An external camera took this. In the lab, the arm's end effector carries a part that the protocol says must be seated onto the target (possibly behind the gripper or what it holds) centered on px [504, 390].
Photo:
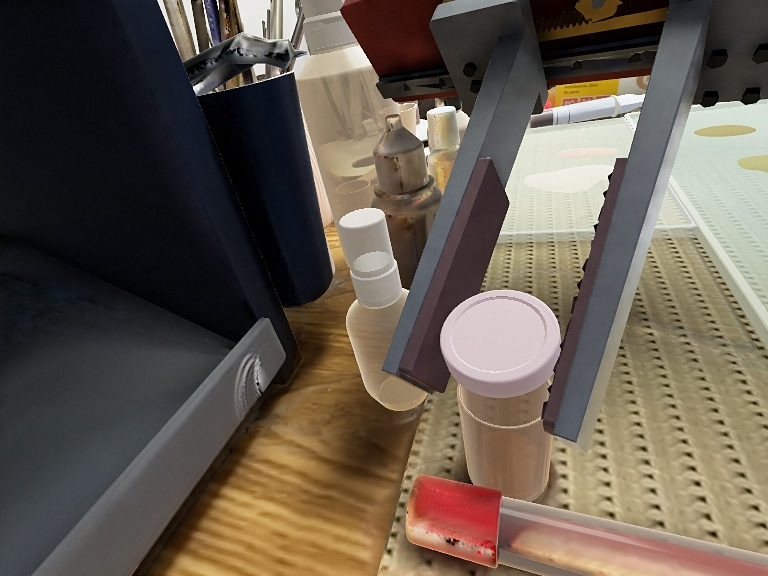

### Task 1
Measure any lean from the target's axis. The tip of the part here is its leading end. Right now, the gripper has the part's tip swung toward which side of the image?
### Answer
Right

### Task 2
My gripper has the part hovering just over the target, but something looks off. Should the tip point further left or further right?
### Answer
Further left.

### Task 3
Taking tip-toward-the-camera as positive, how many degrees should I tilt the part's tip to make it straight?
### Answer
13 degrees
